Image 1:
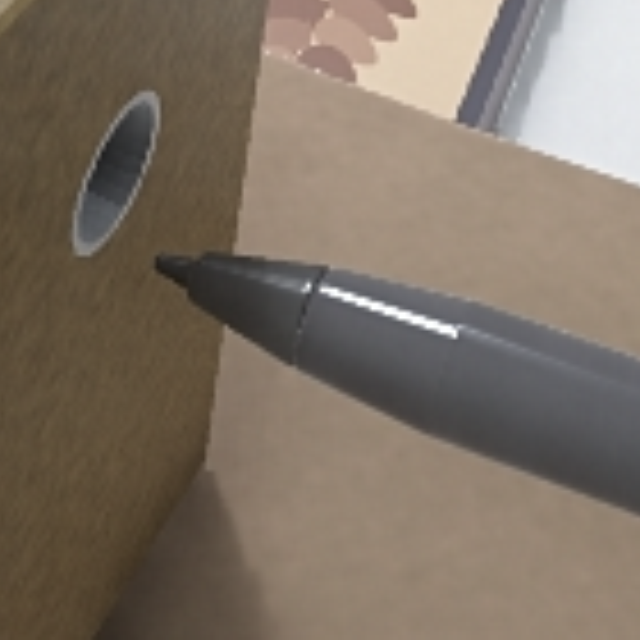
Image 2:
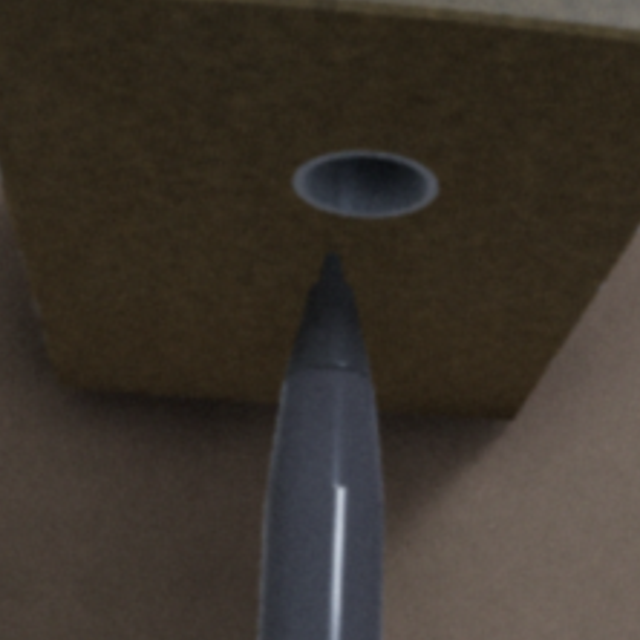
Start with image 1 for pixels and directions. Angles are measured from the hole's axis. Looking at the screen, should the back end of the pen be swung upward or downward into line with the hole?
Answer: downward
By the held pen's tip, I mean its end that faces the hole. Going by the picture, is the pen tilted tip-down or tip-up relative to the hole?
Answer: tip-down
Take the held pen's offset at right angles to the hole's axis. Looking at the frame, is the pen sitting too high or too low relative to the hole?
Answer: Too low
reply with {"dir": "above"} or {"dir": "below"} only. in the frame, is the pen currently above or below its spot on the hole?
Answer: {"dir": "below"}
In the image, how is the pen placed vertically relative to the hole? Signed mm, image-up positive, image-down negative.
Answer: -4 mm
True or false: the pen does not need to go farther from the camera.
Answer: True
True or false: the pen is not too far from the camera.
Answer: False
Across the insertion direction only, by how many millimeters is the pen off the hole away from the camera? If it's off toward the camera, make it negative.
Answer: +2 mm
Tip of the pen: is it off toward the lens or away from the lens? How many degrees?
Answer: Away from the lens, 2°
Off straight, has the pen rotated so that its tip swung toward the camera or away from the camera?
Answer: Away from the camera
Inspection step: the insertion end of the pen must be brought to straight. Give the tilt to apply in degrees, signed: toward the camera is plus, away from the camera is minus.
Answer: 2°
